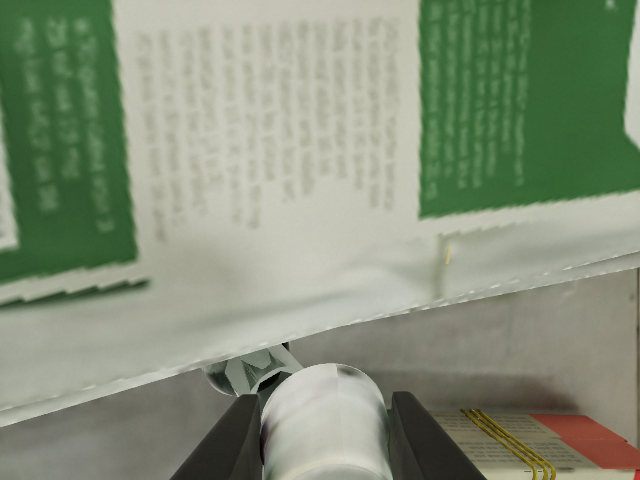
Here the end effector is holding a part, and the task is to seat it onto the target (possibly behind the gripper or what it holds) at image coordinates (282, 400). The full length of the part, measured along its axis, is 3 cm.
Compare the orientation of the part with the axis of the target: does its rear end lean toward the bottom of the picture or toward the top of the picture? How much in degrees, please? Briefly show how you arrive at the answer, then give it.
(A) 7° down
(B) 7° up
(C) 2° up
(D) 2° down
Leading end at (322, 417)
10 mm back along its center line: (324, 447)
If it were straight, that would be at (343, 443)
The difference has a component of 2.2 px toward the bottom of the picture
At about 5.78 px/mm, that's 2.2 / 5.78 = 0.4 mm
Its rear end leans asin(0.4 / 10) = 2° that way, so its leading end points toward the top of the picture
=> D
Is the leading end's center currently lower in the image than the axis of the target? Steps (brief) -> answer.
Leading end at (322, 417), target at (282, 400)
Gap along the axis ≈ 40.8 mm
Pushed straight on, it lands at (263, 344)
Its miss has a component of 58.6 px toward the top of the picture
Scale that way ≈ 4.1 px/mm
Offset = 58.6 / 4.1 = 14.3 mm
=> no
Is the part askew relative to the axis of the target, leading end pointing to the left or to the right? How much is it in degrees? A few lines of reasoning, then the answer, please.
Leading end at (322, 417)
10 mm back along its center line: (324, 447)
If it were straight, that would be at (343, 443)
The difference has a component of 17.6 px to the left
At about 5.93 px/mm, that's 17.6 / 5.93 = 3.0 mm
Its rear end leans asin(3.0 / 10) = 17° that way, so its leading end points to the right
=> 17° right
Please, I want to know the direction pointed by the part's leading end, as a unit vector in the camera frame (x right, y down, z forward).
[-0.03, -0.22, 0.97]
